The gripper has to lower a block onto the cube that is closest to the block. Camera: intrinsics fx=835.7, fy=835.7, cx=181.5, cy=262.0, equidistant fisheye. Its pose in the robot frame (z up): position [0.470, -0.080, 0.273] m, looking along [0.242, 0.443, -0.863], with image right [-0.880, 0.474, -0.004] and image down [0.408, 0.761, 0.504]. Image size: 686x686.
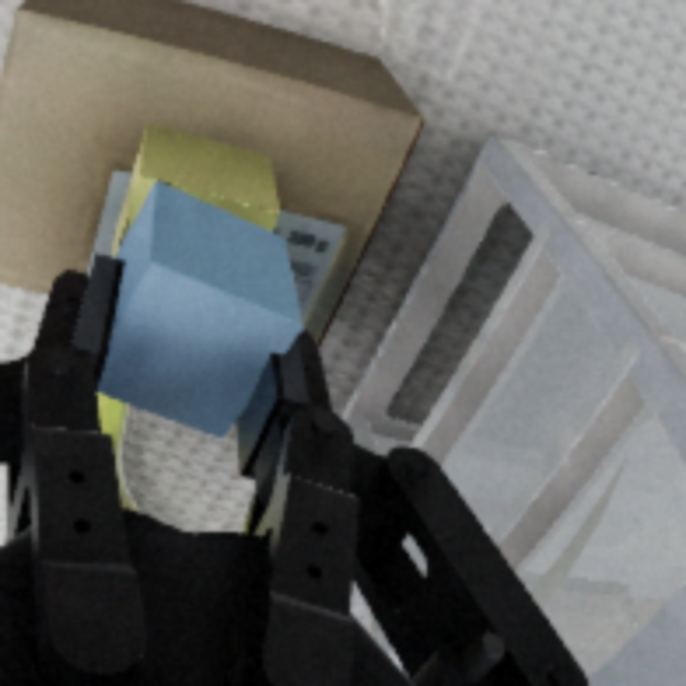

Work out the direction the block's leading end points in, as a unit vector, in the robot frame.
[-0.01, -0.02, -1.00]

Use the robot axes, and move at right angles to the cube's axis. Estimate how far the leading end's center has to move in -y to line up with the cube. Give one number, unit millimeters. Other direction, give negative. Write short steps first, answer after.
Move right ≈ 0.3 mm, along [-0.89, 0.46, 0.00]
Move away from the camera ≈ 2.2 mm, along [0.46, 0.89, 0.00]
y: 0.3 × 0.46 + 2.2 × 0.89 = 2.1 mm
Final answer: -2.1

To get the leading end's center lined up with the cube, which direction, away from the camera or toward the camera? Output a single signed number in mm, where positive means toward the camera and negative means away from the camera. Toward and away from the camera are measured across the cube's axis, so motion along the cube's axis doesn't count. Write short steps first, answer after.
Leading end at [188, 265], cube at [189, 255]
Gap along the axis ≈ 8.5 mm
Pushed straight on, it lands at [188, 247]
Its miss has a component of 7.9 px toward the camera
Scale that way ≈ 3.55 px/mm
Offset = 7.9 / 3.55 = 2.2 mm
Final answer: -2.2

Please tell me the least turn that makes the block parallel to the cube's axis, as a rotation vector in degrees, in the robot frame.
[1, 0, 0]

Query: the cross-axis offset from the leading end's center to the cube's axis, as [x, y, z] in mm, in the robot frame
[0.8, 2.1, 0.0]

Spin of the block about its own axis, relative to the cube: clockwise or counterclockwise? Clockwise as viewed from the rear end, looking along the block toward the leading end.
Clockwise

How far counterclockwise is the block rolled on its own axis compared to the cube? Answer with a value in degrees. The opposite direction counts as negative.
-10

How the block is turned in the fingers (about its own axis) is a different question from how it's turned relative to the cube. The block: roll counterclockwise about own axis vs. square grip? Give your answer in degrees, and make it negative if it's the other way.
-11

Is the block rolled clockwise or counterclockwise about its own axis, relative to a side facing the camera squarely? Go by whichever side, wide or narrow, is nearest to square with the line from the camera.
Clockwise
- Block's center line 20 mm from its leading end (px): [189, 314]
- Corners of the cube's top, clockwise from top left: [138, 174], [281, 213], [235, 329], [102, 296]
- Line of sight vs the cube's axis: 30°
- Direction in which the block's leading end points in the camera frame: [0.00, -0.52, 0.85]
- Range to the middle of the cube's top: 20.5 cm
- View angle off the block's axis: 32°
